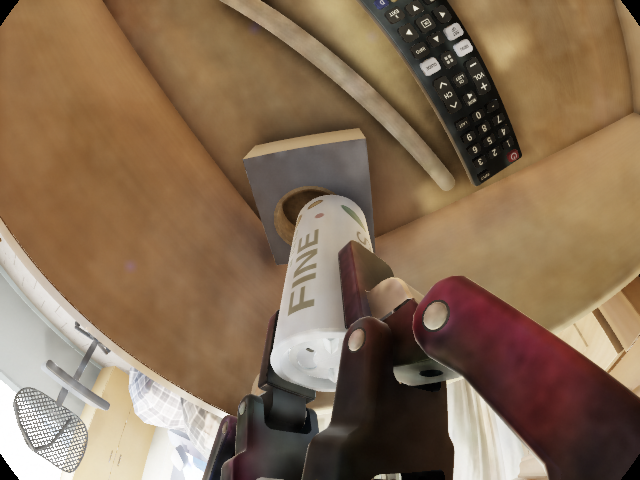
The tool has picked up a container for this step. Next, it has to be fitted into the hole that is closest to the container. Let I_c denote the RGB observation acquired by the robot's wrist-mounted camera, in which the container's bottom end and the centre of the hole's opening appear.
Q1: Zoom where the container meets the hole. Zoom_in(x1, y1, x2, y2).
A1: zoom_in(210, 140, 510, 440)
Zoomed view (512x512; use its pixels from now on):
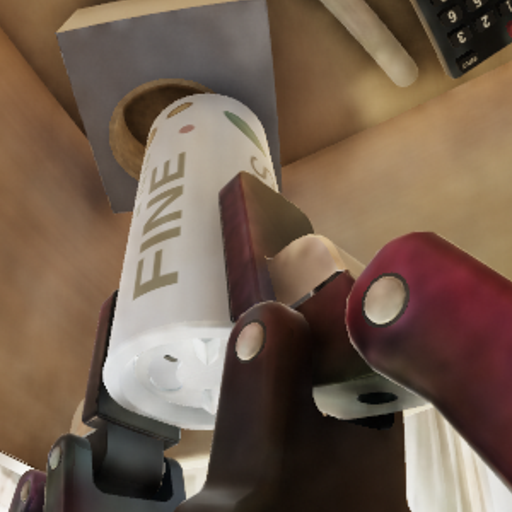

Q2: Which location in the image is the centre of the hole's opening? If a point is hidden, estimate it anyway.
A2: (173, 138)

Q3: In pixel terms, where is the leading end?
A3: (206, 145)

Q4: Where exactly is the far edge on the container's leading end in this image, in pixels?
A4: (204, 192)

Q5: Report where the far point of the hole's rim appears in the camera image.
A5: (172, 186)

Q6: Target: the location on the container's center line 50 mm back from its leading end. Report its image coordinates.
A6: (208, 244)

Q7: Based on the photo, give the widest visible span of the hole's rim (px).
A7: 118 px

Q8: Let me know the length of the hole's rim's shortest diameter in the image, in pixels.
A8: 101 px

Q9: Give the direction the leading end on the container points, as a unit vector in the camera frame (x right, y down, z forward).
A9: [0.03, -0.55, 0.84]

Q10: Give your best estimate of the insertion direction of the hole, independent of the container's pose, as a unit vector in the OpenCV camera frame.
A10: [0.02, -0.57, 0.82]

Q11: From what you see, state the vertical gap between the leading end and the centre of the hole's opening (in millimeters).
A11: 2.3 mm

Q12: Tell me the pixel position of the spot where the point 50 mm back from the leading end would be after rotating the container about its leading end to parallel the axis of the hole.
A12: (209, 248)

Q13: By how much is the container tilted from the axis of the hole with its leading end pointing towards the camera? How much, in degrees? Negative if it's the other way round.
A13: -1

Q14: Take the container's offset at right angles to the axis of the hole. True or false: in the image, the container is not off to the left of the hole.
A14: True

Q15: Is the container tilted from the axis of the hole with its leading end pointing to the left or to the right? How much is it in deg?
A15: right, 1°

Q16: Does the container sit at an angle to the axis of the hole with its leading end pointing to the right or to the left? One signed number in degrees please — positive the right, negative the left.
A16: 1
